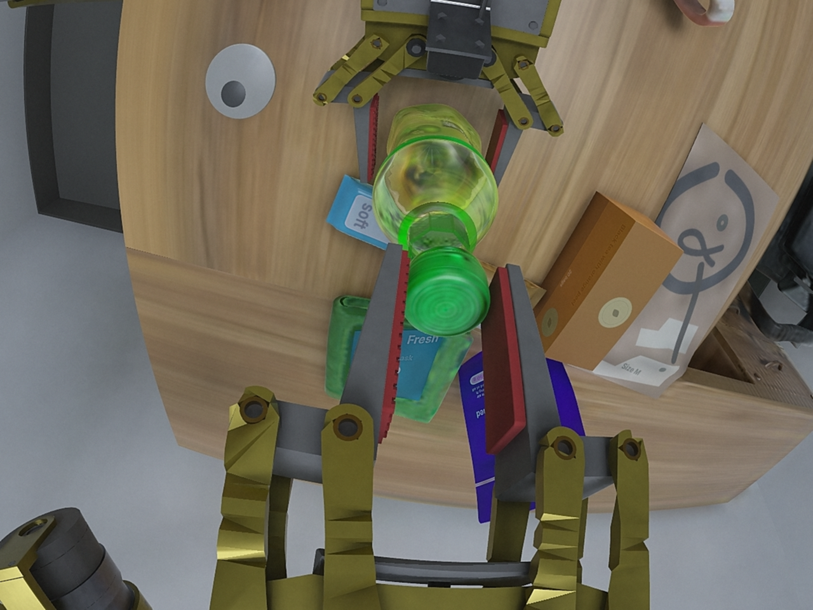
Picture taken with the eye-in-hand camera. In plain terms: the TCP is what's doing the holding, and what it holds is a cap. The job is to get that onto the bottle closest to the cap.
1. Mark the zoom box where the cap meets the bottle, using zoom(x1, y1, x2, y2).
zoom(360, 190, 490, 320)
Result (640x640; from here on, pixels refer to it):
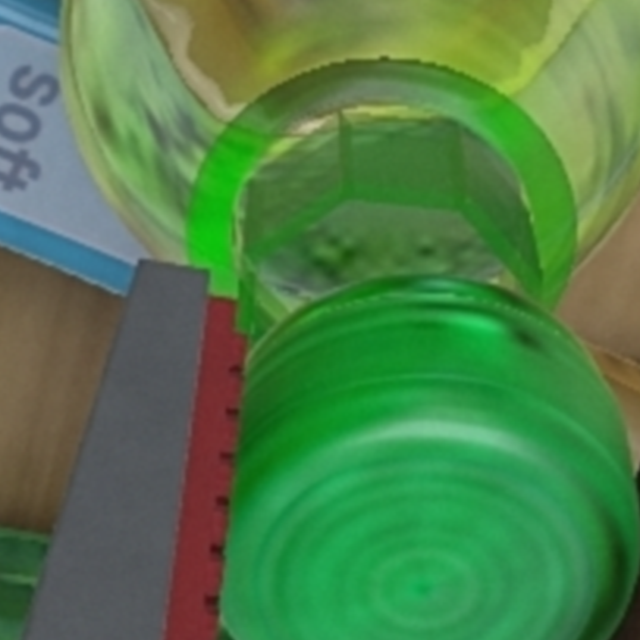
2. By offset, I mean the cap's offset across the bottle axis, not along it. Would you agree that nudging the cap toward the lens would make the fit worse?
No
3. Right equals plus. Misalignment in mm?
1.9 mm
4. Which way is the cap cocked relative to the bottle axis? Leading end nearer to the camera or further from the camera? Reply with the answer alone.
nearer
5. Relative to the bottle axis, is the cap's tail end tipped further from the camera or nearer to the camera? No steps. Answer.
further
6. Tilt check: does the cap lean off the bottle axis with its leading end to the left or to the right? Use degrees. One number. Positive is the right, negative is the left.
1
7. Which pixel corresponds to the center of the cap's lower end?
(418, 430)
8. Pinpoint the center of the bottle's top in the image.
(386, 322)
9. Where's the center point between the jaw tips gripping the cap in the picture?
(434, 467)
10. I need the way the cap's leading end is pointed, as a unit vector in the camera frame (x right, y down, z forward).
[0.05, -0.67, 0.74]
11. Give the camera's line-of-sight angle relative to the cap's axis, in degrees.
38°
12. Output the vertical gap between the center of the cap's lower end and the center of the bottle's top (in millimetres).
9.8 mm
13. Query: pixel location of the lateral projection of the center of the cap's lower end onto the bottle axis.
(389, 389)
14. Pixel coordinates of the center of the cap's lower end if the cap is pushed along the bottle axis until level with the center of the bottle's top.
(413, 362)
